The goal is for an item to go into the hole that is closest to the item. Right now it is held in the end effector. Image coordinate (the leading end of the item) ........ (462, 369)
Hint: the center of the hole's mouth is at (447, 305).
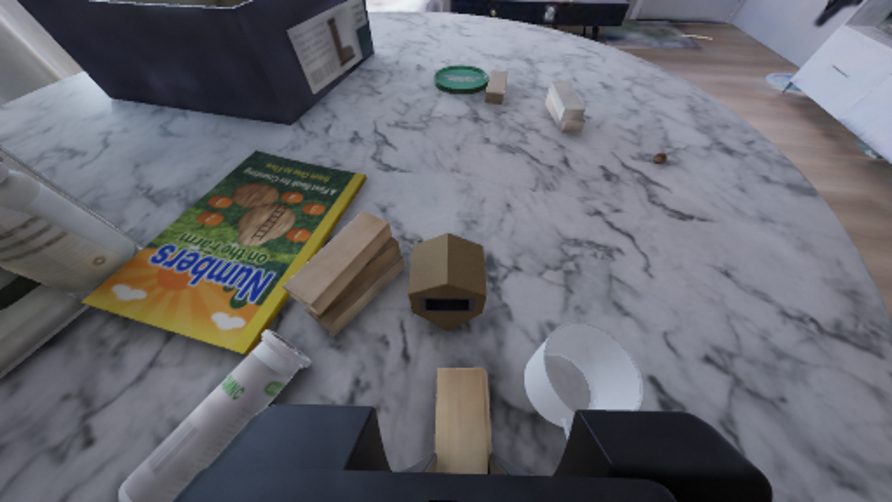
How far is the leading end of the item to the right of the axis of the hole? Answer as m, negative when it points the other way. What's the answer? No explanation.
+0.0085
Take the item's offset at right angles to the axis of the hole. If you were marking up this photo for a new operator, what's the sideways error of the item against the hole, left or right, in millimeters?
Right, 8.5 mm
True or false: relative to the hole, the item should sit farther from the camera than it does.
False
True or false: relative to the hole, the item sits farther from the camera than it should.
True
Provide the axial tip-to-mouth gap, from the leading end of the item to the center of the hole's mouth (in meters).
0.0323
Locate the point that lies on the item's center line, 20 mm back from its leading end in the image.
(463, 412)
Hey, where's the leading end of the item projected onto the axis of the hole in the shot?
(446, 363)
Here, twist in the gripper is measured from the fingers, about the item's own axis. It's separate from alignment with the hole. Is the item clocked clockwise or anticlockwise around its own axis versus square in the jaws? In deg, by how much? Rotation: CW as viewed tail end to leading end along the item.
13 degrees anticlockwise
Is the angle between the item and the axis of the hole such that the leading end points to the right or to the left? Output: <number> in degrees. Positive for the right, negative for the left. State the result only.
0
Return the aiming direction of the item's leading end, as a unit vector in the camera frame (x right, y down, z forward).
[0.02, -0.85, 0.52]
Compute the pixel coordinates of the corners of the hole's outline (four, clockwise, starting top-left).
(424, 298), (470, 299), (469, 310), (426, 310)
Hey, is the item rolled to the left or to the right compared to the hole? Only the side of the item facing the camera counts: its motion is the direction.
Left
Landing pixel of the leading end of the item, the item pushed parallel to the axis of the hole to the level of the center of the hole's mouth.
(461, 313)
